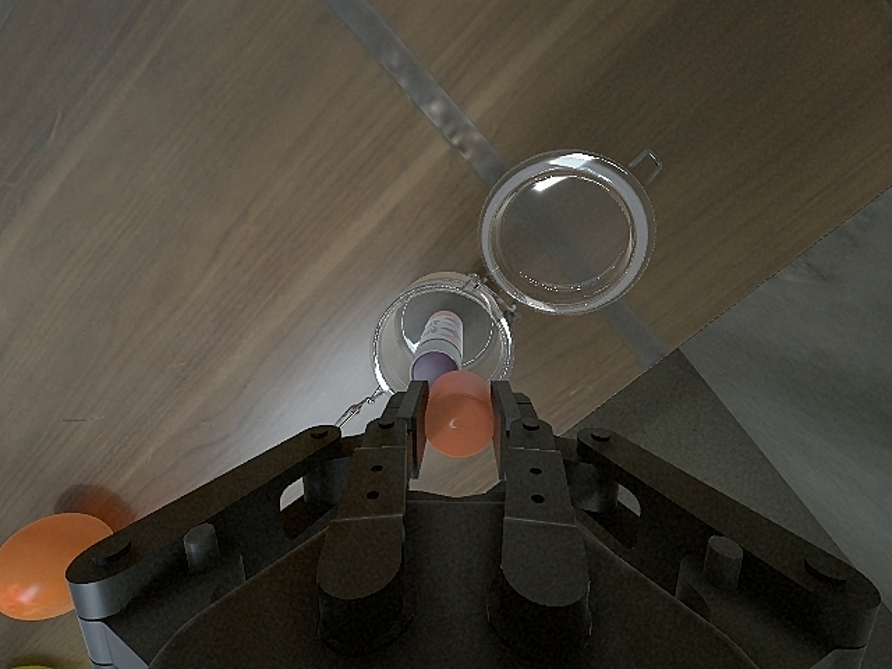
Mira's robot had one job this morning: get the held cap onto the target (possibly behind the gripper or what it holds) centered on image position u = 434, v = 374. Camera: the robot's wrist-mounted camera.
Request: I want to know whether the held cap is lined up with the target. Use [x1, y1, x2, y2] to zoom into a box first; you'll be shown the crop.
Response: [340, 290, 540, 490]
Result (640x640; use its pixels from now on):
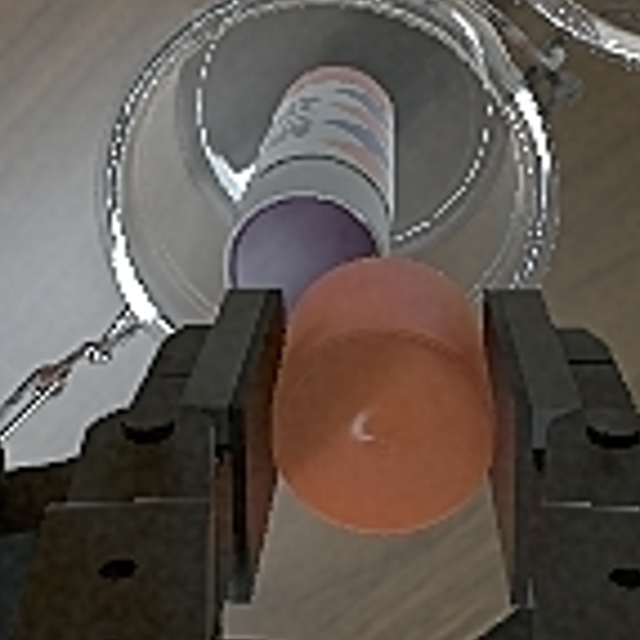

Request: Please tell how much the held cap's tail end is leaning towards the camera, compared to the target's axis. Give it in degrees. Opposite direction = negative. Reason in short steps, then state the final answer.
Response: Leading end at x=384, y=349
20 mm back along its center line: x=382, y=418
If it were straight, that would be at x=383, y=417
The difference has a component of 0.7 px further from the camera
At about 7.54 px/mm, that's 0.7 / 7.54 = 0.1 mm
Its tail end leans asin(0.1 / 20) = 0° that way
Final answer: 0

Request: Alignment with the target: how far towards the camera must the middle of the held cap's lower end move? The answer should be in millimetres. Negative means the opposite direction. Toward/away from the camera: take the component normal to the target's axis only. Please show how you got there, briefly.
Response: Leading end at x=384, y=349, target at x=304, y=269
Gap along the axis ≈ 18.8 mm
Pushed straight on, it lands at x=385, y=298
Its miss has a component of 19.9 px further from the camera
Scale that way ≈ 6.17 px/mm
Offset = 19.9 / 6.17 = 3.2 mm
Final answer: 3.2

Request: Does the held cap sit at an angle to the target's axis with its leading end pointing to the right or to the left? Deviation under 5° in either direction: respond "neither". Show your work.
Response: Leading end at x=384, y=349
20 mm back along its center line: x=382, y=418
If it were straight, that would be at x=383, y=417
The difference has a component of 0.1 px to the left
At about 8.33 px/mm, that's 0.1 / 8.33 = 0.0 mm
Its tail end leans asin(0.0 / 20) = 0° that way
Final answer: neither

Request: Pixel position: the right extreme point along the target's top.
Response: x=387, y=278

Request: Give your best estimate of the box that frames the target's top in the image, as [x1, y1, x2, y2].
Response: [222, 190, 387, 344]

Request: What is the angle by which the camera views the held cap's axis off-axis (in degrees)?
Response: 24

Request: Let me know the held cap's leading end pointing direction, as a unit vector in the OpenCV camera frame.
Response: [0.05, -0.25, 0.97]
